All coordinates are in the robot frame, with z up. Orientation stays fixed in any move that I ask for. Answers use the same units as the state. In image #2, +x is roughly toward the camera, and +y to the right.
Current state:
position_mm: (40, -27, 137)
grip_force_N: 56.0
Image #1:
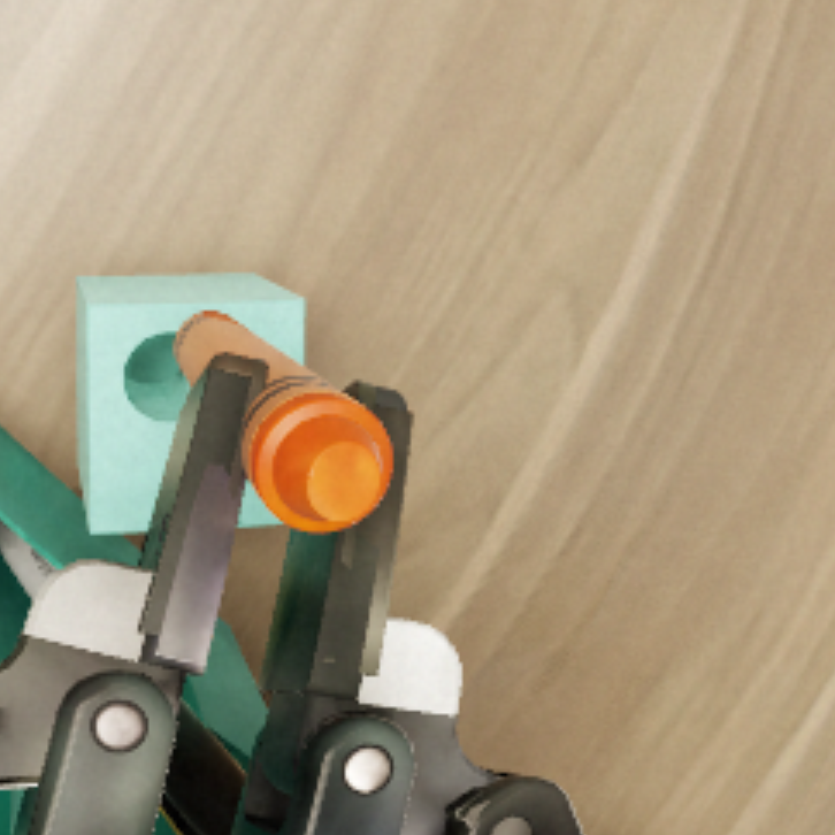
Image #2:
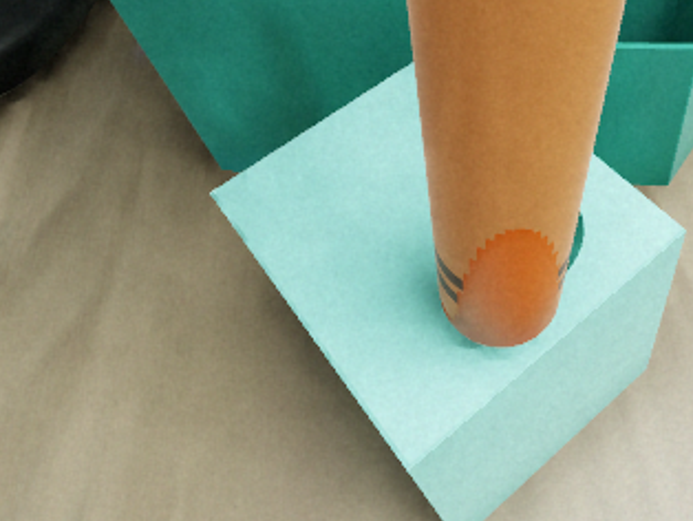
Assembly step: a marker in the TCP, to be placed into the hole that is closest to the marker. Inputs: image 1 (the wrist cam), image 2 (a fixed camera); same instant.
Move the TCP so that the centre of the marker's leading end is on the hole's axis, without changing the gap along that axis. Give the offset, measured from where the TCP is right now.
(-10, 3, 0)
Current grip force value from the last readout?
56.0 N
